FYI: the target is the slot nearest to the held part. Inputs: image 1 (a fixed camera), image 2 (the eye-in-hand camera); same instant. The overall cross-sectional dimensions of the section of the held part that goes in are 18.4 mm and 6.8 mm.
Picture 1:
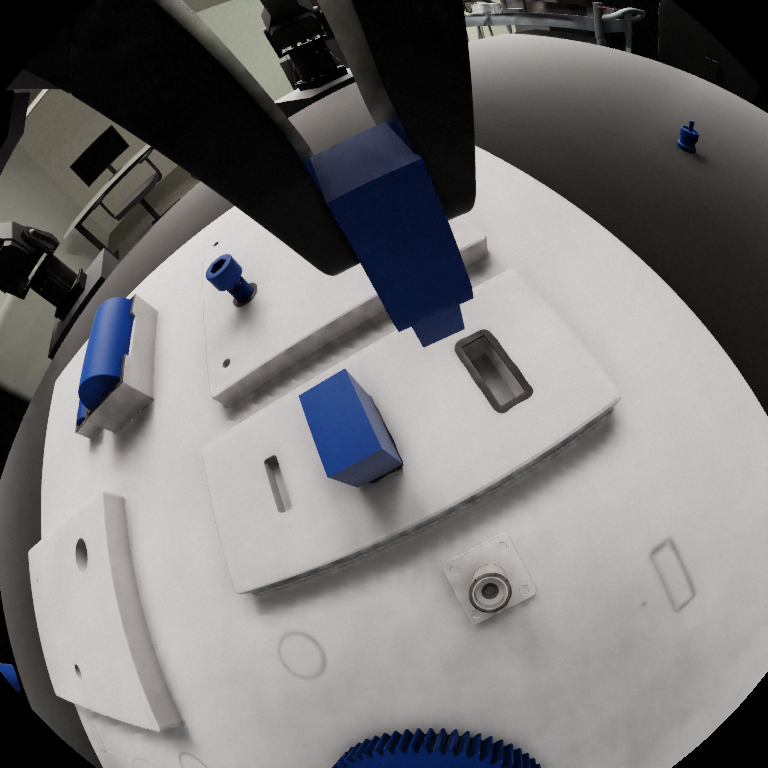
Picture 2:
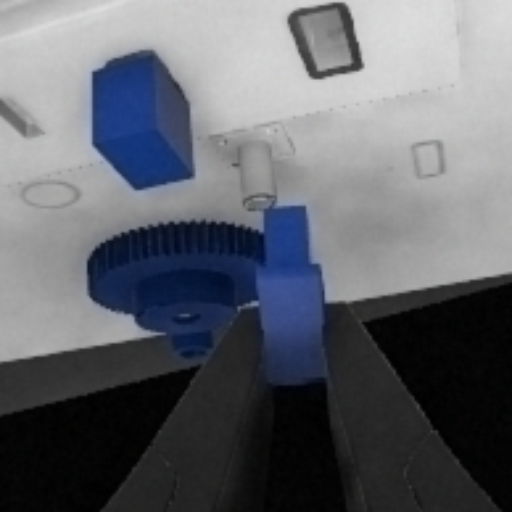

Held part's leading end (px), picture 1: x=421, y=291
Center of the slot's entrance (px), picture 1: x=492, y=368
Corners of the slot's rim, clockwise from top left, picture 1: x=460, y=347, x=484, y=334, x=526, y=391, x=500, y=406
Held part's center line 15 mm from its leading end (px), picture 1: x=393, y=228
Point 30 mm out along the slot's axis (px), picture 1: x=489, y=291
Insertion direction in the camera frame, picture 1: [0.30, 0.40, 0.87]
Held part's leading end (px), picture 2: x=288, y=222
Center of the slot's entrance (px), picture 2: x=327, y=43
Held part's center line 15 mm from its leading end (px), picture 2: x=294, y=311
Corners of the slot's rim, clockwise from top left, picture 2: x=297, y=17, x=338, y=8, x=354, y=66, x=317, y=74
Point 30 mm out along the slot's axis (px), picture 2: x=351, y=183
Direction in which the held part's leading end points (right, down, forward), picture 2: [-0.06, -0.98, 0.19]
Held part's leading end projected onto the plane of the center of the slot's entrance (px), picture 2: x=266, y=49
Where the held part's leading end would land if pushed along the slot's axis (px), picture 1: x=449, y=383

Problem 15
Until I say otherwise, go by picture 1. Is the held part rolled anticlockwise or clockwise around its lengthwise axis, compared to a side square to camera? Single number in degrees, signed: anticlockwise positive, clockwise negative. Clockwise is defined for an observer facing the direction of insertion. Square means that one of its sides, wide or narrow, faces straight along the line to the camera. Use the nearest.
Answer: 3

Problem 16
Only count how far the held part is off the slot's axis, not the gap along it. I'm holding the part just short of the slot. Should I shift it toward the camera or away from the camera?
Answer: I should shift it away from the camera.

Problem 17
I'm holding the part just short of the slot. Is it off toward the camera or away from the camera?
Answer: It's off toward the camera.

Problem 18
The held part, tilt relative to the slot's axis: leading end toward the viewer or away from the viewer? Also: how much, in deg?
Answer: Away, 8 degrees

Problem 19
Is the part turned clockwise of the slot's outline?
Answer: Yes.

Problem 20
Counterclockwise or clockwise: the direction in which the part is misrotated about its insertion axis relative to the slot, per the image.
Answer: clockwise
